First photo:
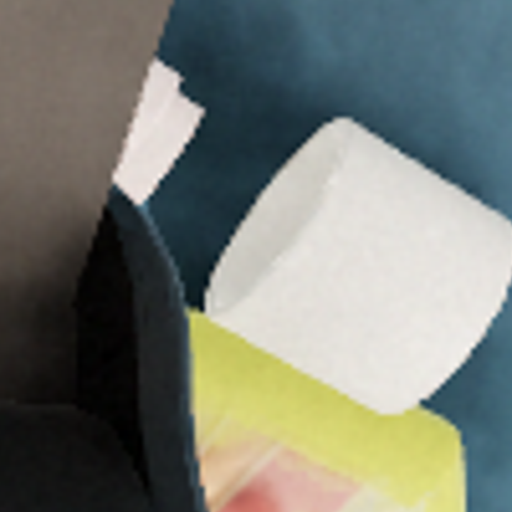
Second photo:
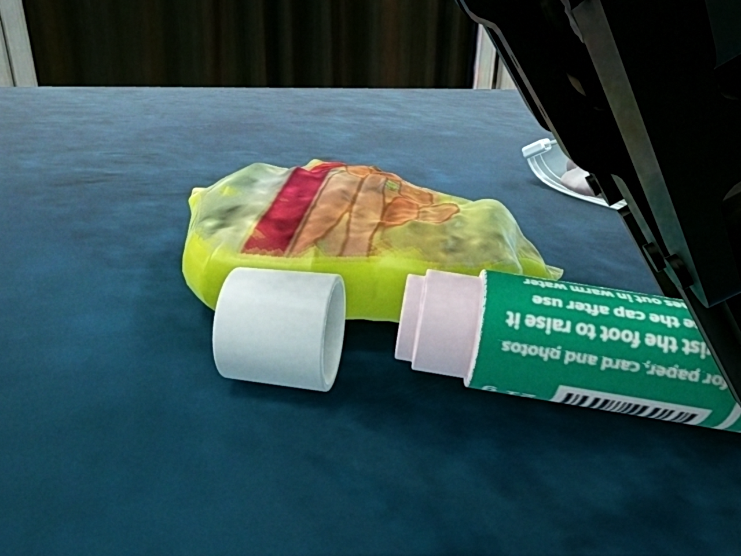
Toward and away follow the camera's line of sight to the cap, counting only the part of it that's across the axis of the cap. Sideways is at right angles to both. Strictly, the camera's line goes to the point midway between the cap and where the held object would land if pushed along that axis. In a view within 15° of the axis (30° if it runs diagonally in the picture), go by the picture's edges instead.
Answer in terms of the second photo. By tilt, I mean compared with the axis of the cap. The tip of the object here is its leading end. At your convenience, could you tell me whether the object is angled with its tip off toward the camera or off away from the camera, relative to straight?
Toward
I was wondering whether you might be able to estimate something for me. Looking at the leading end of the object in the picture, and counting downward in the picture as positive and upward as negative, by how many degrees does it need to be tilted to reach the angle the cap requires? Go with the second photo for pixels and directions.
+3°
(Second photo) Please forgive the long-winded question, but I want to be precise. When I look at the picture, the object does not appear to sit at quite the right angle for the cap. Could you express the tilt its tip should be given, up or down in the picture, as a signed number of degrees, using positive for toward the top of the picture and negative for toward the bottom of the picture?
-3°
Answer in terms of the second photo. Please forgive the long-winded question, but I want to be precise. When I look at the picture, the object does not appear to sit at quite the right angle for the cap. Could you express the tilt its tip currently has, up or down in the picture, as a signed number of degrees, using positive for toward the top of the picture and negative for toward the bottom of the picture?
+3°
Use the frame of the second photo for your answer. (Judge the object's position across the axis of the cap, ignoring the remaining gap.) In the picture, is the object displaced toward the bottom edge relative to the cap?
No
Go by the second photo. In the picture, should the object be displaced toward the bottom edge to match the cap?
Yes
